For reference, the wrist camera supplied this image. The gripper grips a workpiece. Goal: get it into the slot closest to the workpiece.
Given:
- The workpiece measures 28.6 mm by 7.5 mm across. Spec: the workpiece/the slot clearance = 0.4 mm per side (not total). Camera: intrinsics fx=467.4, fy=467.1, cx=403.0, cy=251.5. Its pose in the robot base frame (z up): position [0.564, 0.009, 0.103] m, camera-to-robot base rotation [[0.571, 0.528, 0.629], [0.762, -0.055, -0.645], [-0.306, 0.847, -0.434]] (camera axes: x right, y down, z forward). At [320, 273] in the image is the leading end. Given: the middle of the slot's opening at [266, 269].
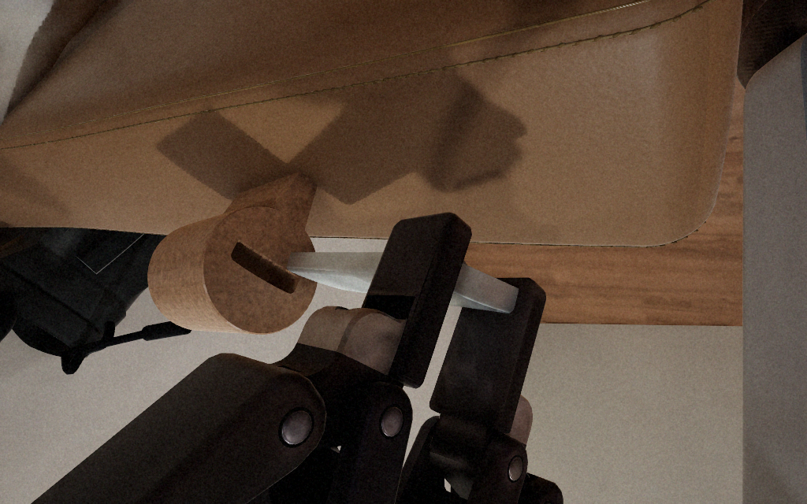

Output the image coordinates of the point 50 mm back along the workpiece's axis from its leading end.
[388, 279]
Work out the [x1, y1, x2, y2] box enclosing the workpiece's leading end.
[287, 253, 351, 290]
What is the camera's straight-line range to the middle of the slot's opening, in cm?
18.3 cm
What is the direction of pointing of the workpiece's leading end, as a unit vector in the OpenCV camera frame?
[-0.57, 0.00, 0.82]
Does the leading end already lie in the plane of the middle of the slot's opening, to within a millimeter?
no
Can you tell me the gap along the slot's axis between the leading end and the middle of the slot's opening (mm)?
5.9 mm
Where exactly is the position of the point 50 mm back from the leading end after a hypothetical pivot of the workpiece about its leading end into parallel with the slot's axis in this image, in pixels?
[413, 264]
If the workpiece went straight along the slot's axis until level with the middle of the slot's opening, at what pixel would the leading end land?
[311, 274]
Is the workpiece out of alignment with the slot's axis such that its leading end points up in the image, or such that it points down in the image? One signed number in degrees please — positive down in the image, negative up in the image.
-4.1
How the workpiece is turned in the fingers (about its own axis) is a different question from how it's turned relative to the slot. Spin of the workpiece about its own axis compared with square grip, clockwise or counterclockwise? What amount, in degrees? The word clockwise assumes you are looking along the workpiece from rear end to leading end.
counterclockwise, 9.9°
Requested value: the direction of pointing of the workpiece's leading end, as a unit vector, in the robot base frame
[0.19, -0.96, -0.18]
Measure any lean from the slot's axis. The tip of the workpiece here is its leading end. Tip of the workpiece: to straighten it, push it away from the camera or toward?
Toward
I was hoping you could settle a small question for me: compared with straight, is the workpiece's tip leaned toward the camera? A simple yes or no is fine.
No
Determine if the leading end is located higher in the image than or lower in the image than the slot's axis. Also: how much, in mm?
lower, 3.6 mm
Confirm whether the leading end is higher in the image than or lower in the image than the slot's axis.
lower
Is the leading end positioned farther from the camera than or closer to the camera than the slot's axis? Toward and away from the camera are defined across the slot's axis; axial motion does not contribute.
farther
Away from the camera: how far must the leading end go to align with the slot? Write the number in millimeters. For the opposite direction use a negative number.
-20.0
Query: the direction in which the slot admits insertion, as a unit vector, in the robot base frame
[0.06, -1.00, 0.00]
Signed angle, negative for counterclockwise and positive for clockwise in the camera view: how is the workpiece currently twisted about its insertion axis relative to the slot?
-10.5°
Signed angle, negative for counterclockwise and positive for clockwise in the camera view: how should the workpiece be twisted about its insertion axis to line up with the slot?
10.5°
